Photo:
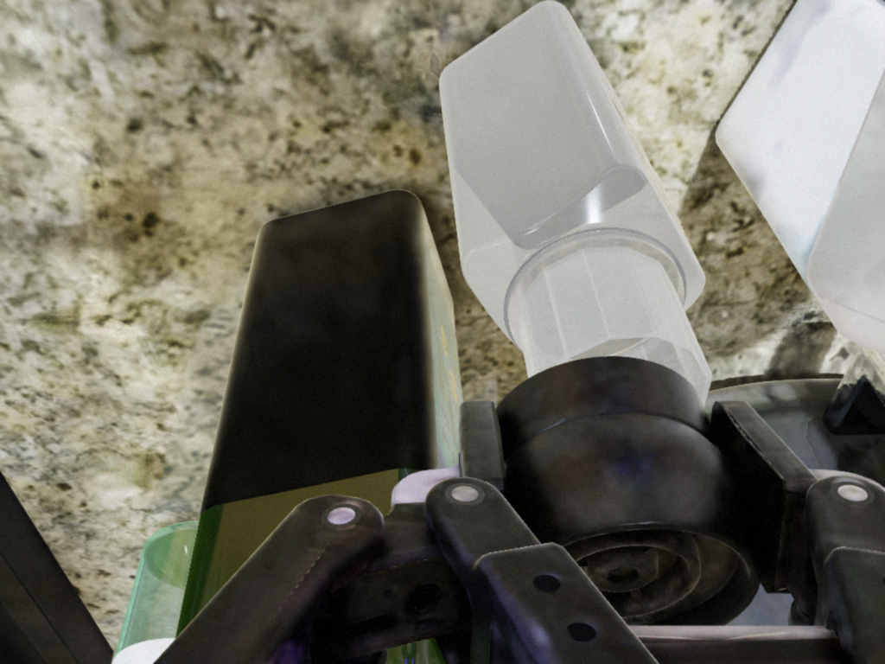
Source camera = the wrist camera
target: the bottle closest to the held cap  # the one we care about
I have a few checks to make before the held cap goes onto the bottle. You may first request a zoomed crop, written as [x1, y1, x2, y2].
[330, 134, 860, 664]
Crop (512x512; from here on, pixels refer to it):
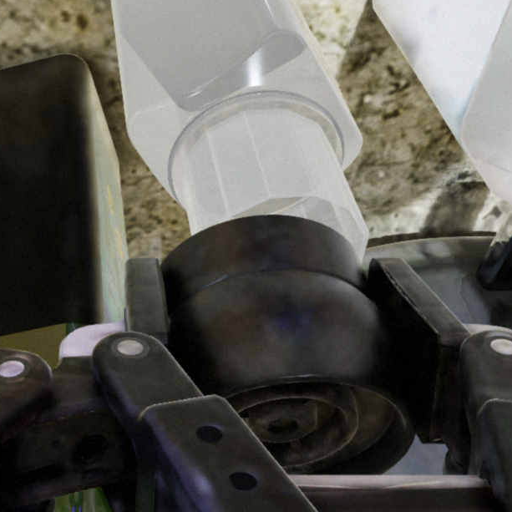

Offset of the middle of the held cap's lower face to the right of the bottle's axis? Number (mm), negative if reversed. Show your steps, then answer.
Leading end at (255, 287), bottle at (282, 254)
Gap along the axis ≈ 12.9 mm
Pushed straight on, it lands at (244, 246)
Its miss has a component of 34.8 px left
Scale that way ≈ 4.23 px/mm
Offset = 34.8 / 4.23 = 8.2 mm
So: -8.2

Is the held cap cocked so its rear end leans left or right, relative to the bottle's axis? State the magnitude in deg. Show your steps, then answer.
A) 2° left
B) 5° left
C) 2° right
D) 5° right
Leading end at (255, 287)
30 mm back along its center line: (279, 405)
If it were straight, that would be at (285, 403)
The difference has a component of 6.6 px left
At about 5.13 px/mm, that's 6.6 / 5.13 = 1.3 mm
Its rear end leans asin(1.3 / 30) = 2° that way, so its leading end points right
So: A

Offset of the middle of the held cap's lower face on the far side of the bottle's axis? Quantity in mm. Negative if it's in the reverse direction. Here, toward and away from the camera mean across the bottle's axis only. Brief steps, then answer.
Leading end at (255, 287), bottle at (282, 254)
Gap along the axis ≈ 12.9 mm
Pushed straight on, it lands at (244, 246)
Its miss has a component of 17.3 px to the near side
Scale that way ≈ 2.8 px/mm
Offset = 17.3 / 2.8 = 6.2 mm
So: -6.2
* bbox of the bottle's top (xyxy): [199, 191, 367, 308]
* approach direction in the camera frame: [-0.06, -0.66, 0.74]
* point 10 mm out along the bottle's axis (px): (292, 285)
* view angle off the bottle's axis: 49°
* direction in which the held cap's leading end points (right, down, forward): [-0.02, -0.68, 0.73]
